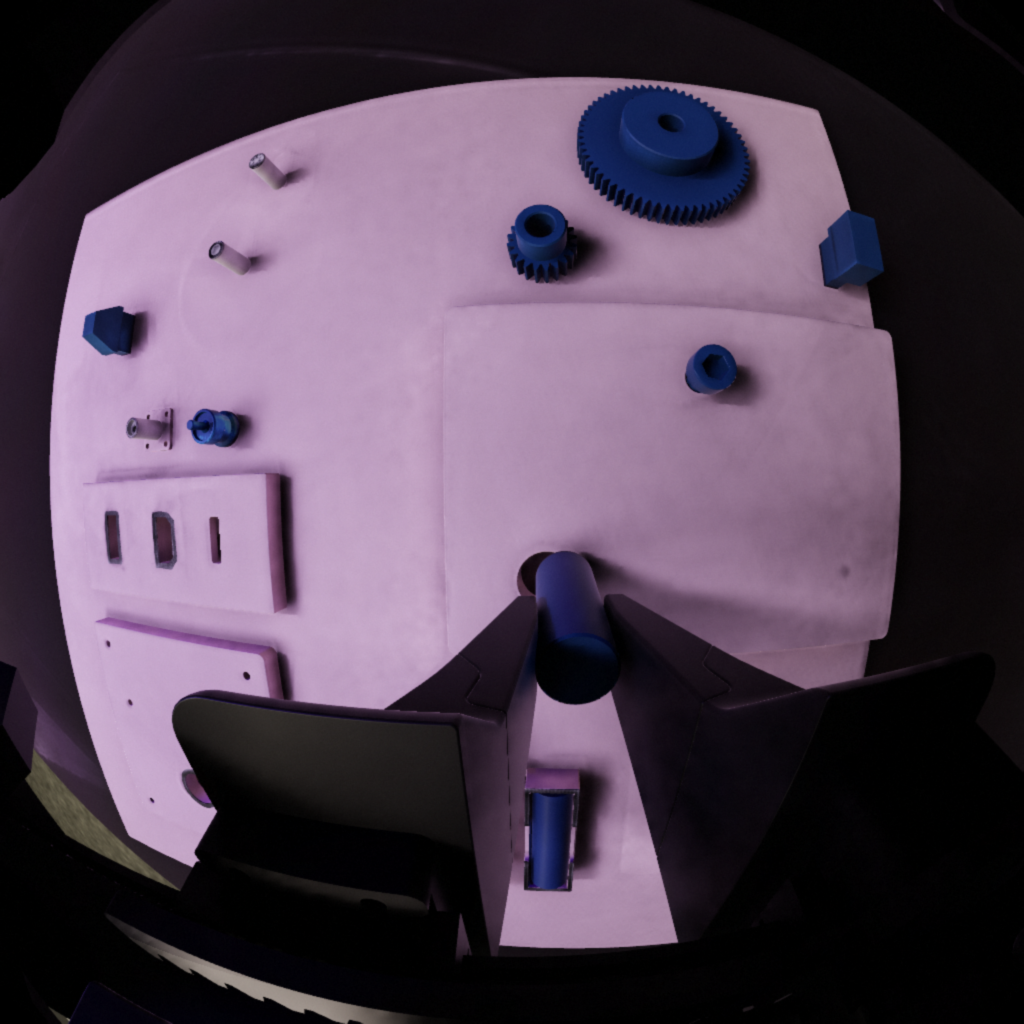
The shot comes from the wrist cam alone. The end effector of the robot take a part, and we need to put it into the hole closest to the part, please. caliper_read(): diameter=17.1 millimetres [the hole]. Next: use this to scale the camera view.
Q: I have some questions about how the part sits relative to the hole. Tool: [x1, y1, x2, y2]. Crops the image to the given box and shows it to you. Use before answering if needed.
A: [470, 480, 690, 700]
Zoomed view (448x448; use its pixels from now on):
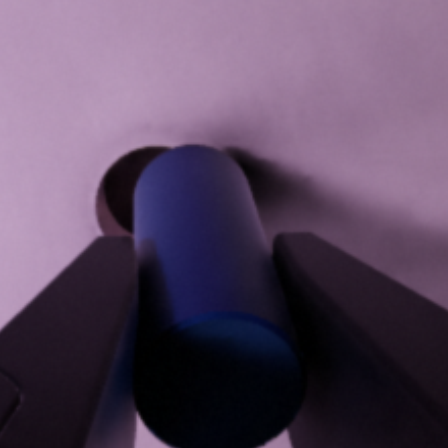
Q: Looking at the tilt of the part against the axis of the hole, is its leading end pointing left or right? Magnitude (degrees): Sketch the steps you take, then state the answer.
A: Leading end at (191, 198)
30 mm back along its center line: (206, 296)
If it were straight, that would be at (194, 255)
The difference has a component of 13.4 px right
At about 9.31 px/mm, that's 13.4 / 9.31 = 1.4 mm
Its back end leans asin(1.4 / 30) = 3° that way, so its leading end points left
Answer: Left, 3°
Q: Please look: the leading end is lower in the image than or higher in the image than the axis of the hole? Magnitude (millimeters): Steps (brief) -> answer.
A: Leading end at (191, 198), hole at (157, 206)
Gap along the axis ≈ 4.4 mm
Pushed straight in, it lands at (191, 192)
Its miss has a component of 14.6 px up in the image
Scale that way ≈ 6.91 px/mm
Offset = 14.6 / 6.91 = 2.1 mm
Answer: Higher, 2.1 mm
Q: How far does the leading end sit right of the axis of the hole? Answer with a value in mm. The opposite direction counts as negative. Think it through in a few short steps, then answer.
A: Leading end at (191, 198), hole at (157, 206)
Gap along the axis ≈ 4.4 mm
Pushed straight in, it lands at (191, 192)
Its miss has a component of 34.3 px right
Scale that way ≈ 7.07 px/mm
Offset = 34.3 / 7.07 = 4.9 mm
Answer: 4.9
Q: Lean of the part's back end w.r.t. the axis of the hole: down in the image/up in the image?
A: Down
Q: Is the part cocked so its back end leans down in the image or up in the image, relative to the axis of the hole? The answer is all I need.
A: Down
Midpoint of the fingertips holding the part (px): (189, 279)
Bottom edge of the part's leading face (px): (190, 251)
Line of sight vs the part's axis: 21°
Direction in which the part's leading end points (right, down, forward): [0.05, -0.22, 0.97]
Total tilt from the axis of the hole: 9°
